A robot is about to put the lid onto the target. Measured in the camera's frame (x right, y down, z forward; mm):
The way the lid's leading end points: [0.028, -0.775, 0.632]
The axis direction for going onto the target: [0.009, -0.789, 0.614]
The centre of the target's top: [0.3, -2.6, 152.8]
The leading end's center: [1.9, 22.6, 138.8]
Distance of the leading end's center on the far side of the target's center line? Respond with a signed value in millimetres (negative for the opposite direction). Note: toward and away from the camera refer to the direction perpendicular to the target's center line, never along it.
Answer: 5

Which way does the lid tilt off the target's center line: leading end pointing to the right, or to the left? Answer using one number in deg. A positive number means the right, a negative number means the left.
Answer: 1

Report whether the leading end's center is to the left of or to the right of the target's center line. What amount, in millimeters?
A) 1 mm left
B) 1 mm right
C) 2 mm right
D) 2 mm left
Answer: C

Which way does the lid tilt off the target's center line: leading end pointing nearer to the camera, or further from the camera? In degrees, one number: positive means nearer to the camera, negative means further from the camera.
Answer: -1
